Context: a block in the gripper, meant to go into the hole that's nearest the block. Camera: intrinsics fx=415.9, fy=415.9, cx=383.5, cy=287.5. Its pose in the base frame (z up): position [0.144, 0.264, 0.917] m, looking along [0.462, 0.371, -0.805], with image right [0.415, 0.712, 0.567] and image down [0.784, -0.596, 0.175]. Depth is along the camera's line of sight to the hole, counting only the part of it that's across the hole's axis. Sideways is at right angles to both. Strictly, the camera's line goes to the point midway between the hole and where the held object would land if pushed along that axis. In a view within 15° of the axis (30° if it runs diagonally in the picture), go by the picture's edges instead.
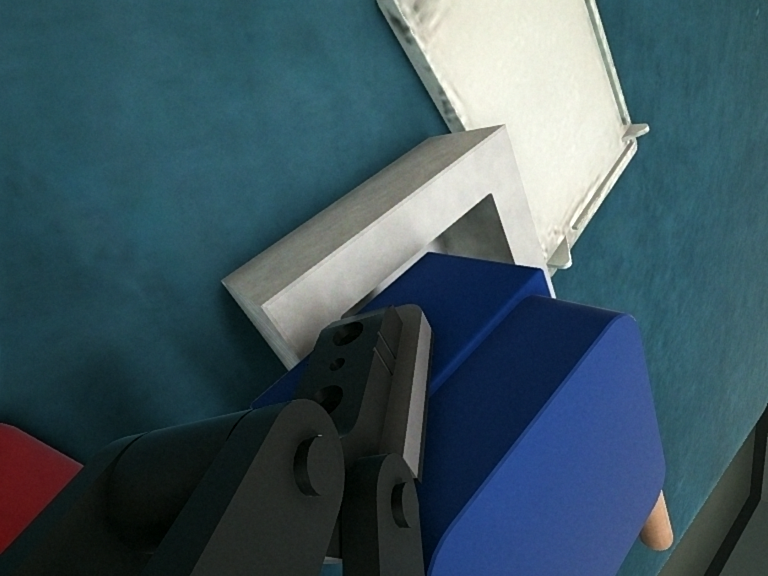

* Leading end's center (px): (398, 398)
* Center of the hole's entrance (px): (459, 330)
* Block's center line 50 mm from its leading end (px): (547, 493)
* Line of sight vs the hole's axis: 48 degrees
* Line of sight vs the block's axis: 44 degrees
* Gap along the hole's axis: 1.6 mm
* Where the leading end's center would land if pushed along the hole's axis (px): (395, 396)
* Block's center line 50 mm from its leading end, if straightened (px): (546, 496)

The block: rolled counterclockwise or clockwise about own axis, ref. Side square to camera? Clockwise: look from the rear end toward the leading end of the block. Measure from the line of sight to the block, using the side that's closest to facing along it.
Clockwise

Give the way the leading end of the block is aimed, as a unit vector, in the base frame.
[0.01, -0.01, -1.00]

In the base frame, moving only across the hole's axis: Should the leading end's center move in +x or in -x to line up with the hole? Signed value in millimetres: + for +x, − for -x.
-0.8

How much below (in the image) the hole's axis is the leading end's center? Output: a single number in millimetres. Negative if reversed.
27.4

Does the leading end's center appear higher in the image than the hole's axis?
No

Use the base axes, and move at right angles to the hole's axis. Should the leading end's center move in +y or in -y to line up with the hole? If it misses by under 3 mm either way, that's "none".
+y

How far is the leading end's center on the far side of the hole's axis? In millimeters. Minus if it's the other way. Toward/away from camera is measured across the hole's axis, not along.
-13.5

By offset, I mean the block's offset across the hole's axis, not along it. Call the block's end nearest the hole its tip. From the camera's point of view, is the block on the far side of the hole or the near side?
The near side
